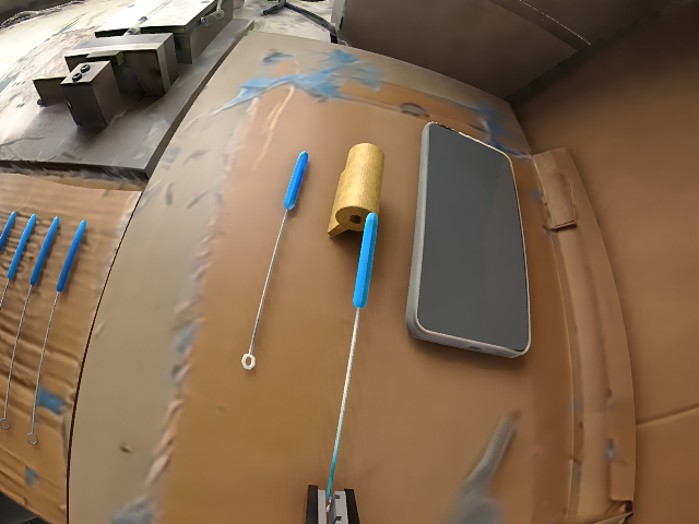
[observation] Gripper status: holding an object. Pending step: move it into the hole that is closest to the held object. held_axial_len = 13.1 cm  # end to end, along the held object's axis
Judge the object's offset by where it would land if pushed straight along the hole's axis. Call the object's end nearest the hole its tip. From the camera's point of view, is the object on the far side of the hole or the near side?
The near side
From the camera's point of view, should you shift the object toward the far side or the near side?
The far side
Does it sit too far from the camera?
No.
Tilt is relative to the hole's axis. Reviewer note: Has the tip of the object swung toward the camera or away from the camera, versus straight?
The tip has swung 5° toward the camera.
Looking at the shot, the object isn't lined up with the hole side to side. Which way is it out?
Right
